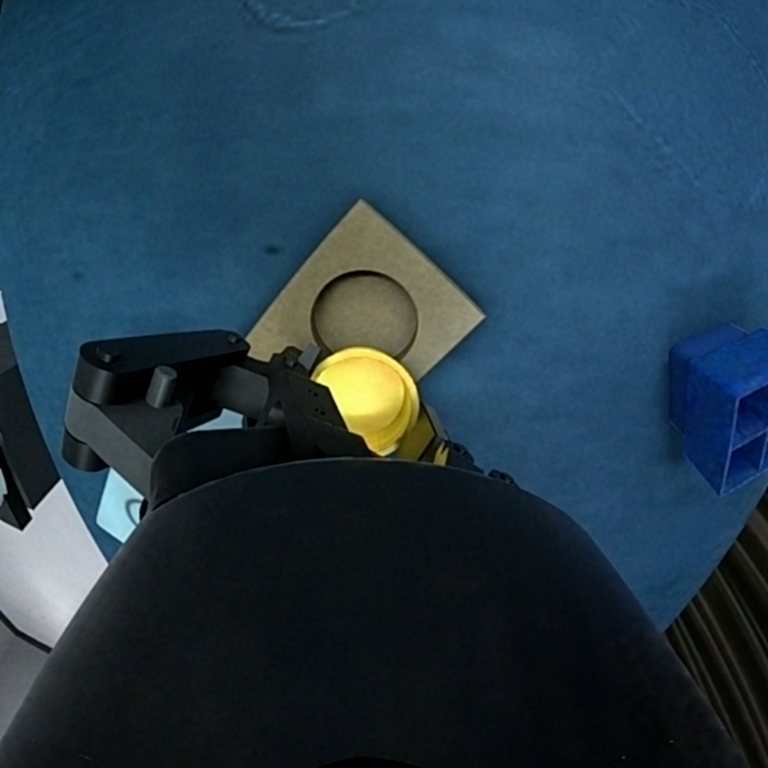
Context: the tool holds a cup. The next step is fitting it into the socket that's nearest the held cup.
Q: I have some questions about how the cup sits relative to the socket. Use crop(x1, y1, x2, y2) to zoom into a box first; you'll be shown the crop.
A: crop(150, 210, 530, 590)
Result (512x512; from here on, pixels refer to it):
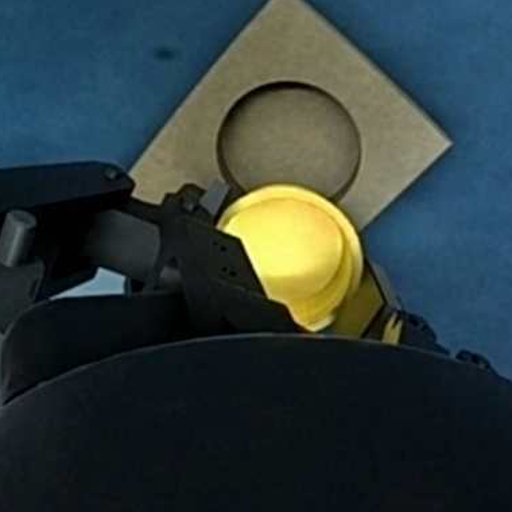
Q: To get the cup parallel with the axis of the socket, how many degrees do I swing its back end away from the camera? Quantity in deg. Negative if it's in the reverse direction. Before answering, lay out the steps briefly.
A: If it were straight, the cup would be seen about 28° from end-on
It's seen about 19° from end-on
Its back end leans 28 - 19 = 9° towards the camera, so its leading end points away from the camera
So: 9
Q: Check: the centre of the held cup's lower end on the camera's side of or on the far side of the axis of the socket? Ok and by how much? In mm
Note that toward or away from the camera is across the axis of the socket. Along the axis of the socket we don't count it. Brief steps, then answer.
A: Leading end at [283, 246], socket at [287, 153]
Gap along the axis ≈ 7.8 mm
Pushed straight in, it lands at [285, 235]
Its miss has a component of 81.6 px away from the camera
Scale that way ≈ 2.83 px/mm
Offset = 81.6 / 2.83 = 28.8 mm
So: Far side, 28.8 mm
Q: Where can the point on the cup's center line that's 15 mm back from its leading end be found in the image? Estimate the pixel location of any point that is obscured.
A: [282, 262]
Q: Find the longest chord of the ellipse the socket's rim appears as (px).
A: 146 px
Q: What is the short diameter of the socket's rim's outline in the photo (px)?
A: 138 px
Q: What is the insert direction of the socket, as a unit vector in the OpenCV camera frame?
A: [0.03, -0.44, 0.90]
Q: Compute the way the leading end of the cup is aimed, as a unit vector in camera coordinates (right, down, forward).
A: [-0.04, -0.30, 0.95]
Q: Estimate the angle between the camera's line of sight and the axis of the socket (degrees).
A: 18°
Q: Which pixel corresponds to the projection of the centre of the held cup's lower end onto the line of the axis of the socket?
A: [285, 160]
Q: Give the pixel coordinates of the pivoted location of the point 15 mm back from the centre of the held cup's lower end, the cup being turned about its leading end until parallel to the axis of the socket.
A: [278, 269]
